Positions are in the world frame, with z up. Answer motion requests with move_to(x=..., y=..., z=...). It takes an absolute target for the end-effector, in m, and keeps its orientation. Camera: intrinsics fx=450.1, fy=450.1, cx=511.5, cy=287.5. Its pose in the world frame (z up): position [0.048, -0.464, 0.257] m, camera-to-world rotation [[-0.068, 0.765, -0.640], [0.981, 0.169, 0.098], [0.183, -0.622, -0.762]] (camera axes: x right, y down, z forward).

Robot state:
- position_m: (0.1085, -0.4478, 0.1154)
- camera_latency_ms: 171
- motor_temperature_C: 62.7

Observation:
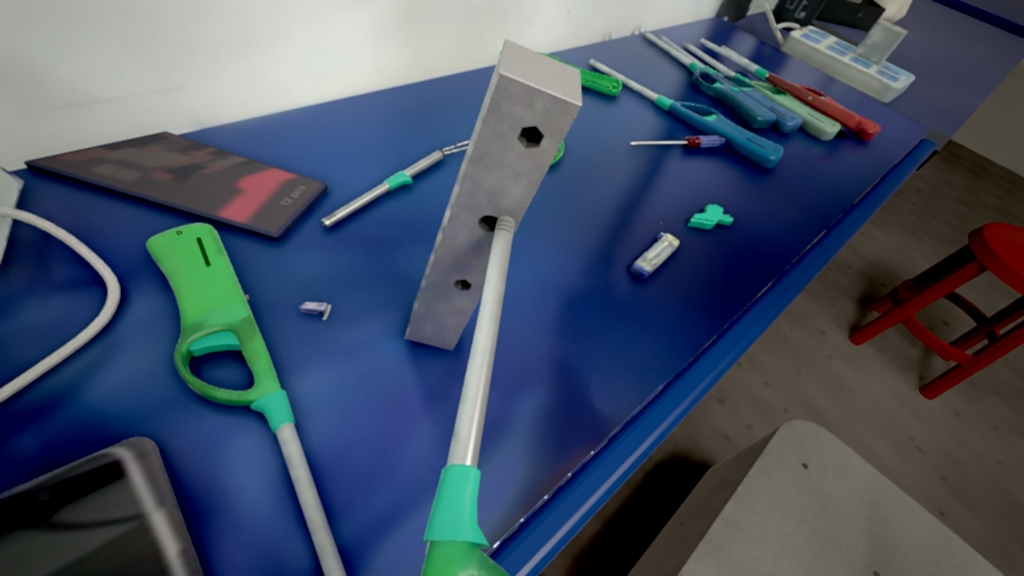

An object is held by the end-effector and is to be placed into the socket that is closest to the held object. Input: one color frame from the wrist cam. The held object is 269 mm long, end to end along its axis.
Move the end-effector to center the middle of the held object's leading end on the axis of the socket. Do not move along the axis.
move_to(x=0.1085, y=-0.4541, z=0.1089)
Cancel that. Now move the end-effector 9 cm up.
move_to(x=0.1085, y=-0.4478, z=0.2054)
